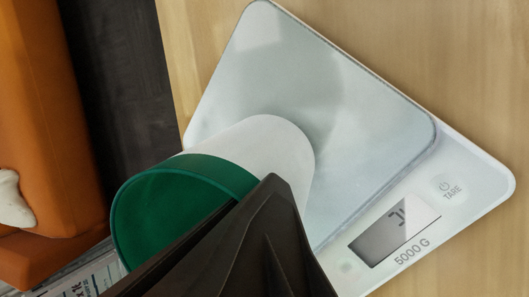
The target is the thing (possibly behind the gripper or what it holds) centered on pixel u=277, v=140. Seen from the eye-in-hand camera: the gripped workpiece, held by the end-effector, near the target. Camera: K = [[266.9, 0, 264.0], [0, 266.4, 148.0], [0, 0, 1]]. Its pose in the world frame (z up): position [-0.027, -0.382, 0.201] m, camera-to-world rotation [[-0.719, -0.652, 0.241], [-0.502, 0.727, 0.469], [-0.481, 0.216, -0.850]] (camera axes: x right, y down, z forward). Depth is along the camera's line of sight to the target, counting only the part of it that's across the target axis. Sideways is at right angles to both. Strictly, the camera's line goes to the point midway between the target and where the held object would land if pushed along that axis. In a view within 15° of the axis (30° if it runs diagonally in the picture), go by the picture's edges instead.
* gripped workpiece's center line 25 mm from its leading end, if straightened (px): (250, 169)
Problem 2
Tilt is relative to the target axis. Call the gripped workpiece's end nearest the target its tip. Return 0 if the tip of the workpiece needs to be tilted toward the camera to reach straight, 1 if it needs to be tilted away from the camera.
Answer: 0
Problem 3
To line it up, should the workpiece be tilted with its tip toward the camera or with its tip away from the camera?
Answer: Tilt it 6.0° with its tip toward the camera.
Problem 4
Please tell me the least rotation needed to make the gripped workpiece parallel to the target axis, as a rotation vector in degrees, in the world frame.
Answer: [-1, 12, 0]
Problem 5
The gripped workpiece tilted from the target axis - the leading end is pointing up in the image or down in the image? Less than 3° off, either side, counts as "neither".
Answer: up
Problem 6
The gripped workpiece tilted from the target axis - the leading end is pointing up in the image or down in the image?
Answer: up
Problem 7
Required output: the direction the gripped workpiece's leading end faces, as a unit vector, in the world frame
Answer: [0.21, 0.01, -0.98]
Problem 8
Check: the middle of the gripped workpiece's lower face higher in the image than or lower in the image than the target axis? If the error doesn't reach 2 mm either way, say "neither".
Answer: lower
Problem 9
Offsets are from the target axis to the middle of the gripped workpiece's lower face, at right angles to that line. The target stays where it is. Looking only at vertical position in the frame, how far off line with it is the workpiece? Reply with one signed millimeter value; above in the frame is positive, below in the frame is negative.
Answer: -9.1 mm
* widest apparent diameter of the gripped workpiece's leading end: 92 px
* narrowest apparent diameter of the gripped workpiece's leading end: 81 px
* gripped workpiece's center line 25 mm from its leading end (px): (256, 174)
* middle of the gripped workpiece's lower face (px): (268, 159)
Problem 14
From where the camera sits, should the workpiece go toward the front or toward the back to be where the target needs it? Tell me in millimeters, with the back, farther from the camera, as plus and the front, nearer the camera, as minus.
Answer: -5.3 mm
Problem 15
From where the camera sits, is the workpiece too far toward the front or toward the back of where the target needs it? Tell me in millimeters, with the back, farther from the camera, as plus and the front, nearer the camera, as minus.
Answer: +5.3 mm
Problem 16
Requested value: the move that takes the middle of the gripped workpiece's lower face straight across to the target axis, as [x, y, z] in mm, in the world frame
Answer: [6.0, -8.7, 0.0]
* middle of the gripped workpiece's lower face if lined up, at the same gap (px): (268, 144)
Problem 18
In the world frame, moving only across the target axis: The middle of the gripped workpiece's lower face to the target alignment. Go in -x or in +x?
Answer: +x
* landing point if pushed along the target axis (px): (277, 154)
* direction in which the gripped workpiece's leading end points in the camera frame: [0.31, -0.34, 0.89]
